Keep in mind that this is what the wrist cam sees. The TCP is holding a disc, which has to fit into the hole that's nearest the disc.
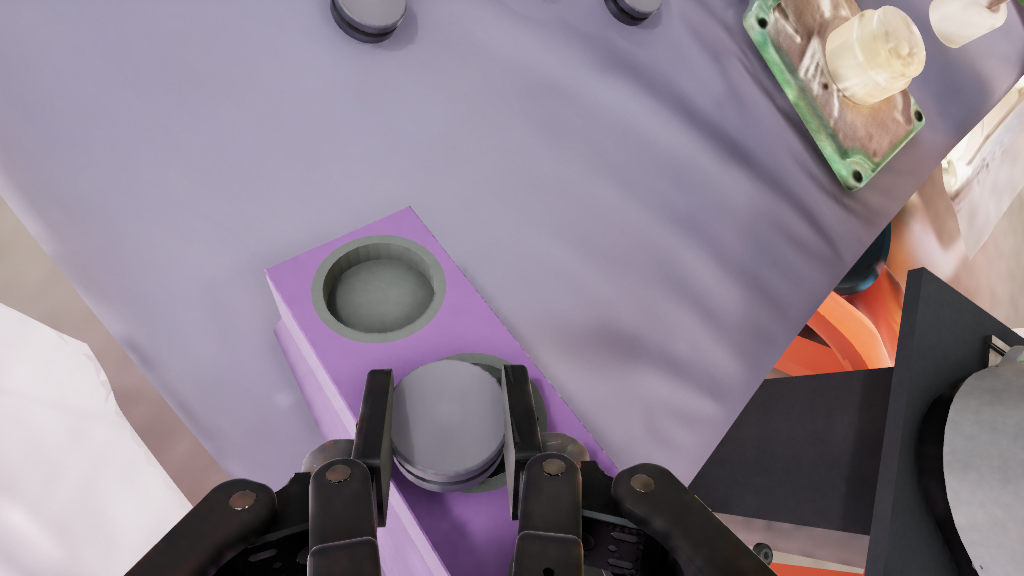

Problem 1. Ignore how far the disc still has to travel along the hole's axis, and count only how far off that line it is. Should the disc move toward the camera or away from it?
away
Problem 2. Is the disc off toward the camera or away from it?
toward
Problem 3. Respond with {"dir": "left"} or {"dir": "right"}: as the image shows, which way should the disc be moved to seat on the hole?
{"dir": "right"}
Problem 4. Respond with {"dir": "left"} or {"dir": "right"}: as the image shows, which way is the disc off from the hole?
{"dir": "left"}
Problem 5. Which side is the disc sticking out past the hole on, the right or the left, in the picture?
left
